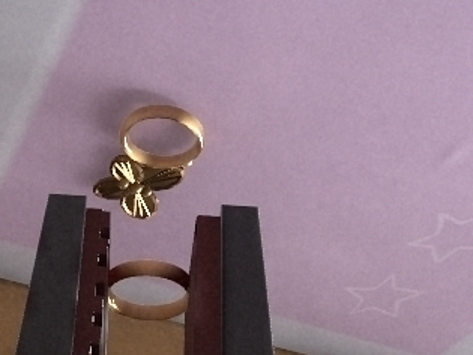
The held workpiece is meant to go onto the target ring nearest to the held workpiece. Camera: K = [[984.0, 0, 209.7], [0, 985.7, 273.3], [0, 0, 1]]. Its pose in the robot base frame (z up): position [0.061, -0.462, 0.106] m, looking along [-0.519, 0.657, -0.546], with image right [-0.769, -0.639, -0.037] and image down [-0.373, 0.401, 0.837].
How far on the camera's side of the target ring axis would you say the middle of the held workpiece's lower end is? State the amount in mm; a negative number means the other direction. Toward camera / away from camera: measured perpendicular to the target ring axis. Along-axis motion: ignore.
0
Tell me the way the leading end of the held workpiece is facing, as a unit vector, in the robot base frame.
[0.02, 0.01, -1.00]
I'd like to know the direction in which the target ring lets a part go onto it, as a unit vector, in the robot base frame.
[0.00, 0.00, -1.00]
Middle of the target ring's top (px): x=163, y=144
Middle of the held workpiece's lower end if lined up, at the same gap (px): x=152, y=283
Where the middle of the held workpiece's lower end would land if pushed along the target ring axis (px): x=158, y=145
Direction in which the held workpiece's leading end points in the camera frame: [0.01, -0.84, 0.54]
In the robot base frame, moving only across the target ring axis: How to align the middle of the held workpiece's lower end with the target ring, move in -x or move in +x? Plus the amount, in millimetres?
0 mm
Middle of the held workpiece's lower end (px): x=146, y=283
